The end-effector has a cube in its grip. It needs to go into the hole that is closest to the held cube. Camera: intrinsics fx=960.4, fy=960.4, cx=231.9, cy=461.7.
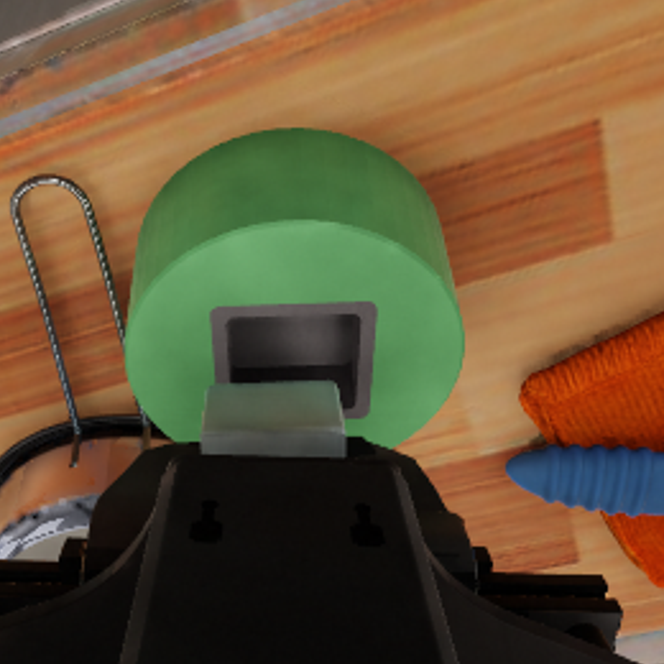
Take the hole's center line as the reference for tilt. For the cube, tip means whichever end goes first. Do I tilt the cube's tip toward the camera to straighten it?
Yes.
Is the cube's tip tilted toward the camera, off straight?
No.
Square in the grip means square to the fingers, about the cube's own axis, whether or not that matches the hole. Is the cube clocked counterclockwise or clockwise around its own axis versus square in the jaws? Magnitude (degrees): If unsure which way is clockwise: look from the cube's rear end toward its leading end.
counterclockwise, 4°
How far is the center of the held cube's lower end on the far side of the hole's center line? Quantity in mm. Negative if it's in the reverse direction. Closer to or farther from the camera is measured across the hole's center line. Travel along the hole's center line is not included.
3
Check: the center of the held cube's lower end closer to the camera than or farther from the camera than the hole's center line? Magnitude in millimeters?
farther, 3 mm
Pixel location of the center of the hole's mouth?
[293, 365]
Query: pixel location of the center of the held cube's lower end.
[273, 439]
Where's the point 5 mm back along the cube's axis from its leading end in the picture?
[273, 450]
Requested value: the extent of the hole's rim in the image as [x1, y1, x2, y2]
[225, 313, 362, 413]
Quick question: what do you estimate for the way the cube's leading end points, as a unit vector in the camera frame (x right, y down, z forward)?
[0.03, -0.44, 0.90]
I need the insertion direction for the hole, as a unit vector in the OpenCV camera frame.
[0.01, -0.75, 0.66]
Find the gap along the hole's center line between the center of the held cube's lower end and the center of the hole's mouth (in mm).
17 mm
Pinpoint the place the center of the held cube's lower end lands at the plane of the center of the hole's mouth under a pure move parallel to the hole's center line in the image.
[271, 379]
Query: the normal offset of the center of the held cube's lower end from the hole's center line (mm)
6 mm
